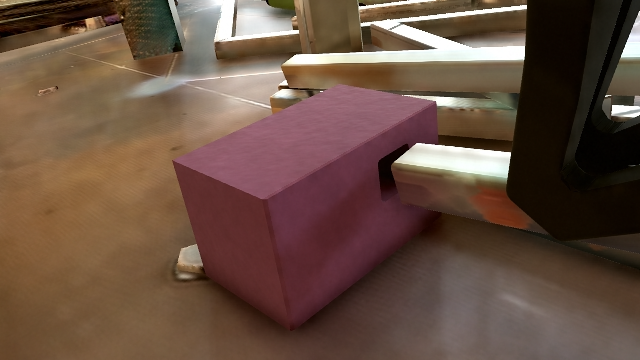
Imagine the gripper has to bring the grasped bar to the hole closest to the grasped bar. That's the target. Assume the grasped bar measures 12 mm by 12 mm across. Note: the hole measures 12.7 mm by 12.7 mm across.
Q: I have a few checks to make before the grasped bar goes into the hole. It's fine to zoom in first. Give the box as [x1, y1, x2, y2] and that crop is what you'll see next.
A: [370, 60, 600, 290]
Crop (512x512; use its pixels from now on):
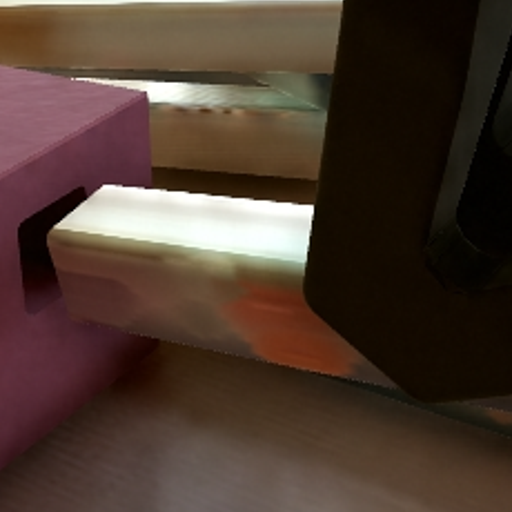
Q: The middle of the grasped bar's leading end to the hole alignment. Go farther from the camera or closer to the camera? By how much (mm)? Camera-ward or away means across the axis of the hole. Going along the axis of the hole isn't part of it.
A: Farther, 2.5 mm
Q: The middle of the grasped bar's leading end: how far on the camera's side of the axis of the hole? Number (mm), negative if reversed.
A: 2.5
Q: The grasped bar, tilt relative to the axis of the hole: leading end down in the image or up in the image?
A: Down
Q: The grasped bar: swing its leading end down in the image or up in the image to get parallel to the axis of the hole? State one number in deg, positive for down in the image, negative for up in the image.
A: -6
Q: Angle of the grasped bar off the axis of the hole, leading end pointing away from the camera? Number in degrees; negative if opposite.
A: 5
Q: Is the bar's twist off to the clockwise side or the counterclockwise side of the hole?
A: counterclockwise
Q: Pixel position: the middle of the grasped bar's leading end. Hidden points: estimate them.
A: (90, 253)
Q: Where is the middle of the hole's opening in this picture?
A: (56, 251)
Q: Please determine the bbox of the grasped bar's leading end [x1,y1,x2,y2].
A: [44, 181, 132, 325]
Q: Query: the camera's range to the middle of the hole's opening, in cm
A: 14.7 cm
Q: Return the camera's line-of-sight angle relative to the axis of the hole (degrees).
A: 54°
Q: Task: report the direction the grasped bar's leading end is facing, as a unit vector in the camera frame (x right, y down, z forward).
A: [-0.66, -0.13, 0.74]
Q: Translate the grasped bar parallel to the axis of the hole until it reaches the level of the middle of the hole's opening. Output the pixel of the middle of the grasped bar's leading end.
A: (46, 240)
